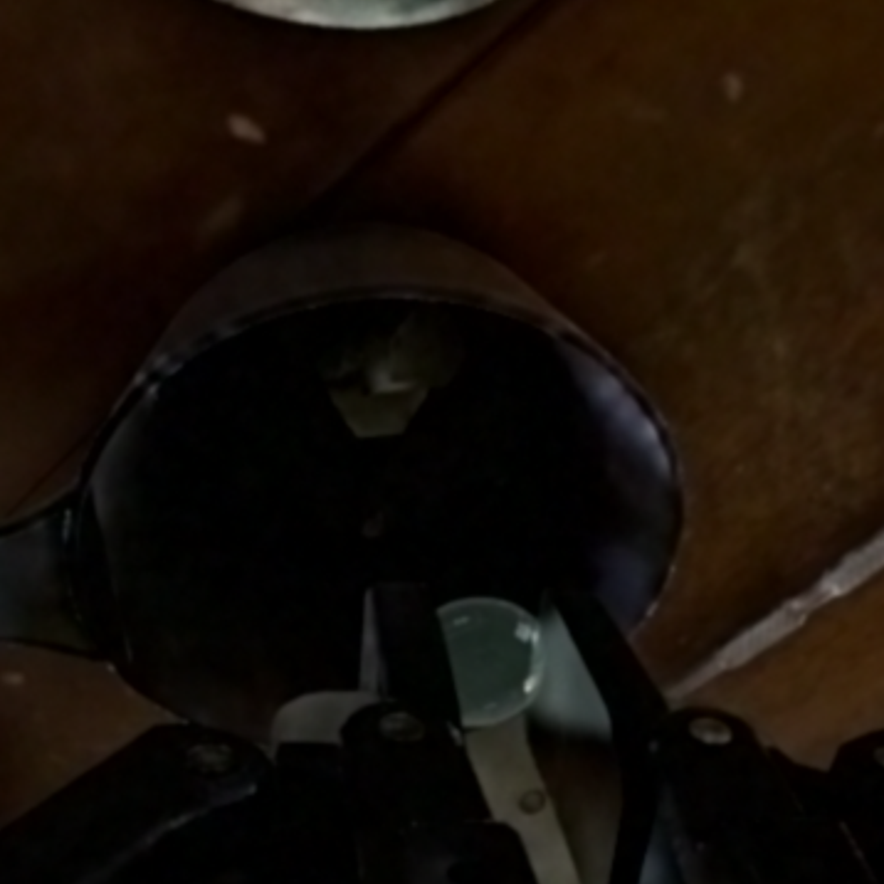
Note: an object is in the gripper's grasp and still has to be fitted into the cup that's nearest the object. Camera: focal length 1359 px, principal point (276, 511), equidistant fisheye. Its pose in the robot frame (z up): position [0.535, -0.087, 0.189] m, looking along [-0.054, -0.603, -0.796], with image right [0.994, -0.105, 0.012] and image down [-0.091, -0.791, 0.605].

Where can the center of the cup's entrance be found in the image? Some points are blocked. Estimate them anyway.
(381, 558)
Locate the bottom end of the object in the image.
(472, 645)
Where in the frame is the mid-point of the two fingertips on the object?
(471, 653)
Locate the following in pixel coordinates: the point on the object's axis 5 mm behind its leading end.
(477, 671)
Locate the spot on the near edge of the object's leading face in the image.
(466, 591)
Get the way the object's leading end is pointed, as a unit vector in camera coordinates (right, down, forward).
[0.00, -0.56, 0.83]
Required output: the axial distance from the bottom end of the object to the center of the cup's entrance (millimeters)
22 mm
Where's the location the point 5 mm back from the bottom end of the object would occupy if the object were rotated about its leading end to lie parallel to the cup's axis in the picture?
(477, 672)
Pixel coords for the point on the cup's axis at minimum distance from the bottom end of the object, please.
(393, 664)
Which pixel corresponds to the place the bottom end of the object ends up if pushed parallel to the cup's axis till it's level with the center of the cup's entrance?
(453, 541)
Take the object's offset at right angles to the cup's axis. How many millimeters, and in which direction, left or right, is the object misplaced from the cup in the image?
10 mm, right
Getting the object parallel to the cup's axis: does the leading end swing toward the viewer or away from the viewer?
toward
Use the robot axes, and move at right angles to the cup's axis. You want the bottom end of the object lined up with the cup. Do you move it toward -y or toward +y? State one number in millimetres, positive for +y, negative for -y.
-2
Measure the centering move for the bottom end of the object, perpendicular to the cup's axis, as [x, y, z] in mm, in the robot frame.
[-10.4, -2.0, 0.0]
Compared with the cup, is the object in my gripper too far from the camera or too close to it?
It's too close to the camera.
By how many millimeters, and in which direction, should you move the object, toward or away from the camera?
1 mm away from the camera
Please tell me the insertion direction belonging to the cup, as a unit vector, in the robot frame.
[0.00, 0.00, -1.00]
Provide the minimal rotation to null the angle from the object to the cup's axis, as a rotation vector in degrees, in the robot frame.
[3, 0, 0]
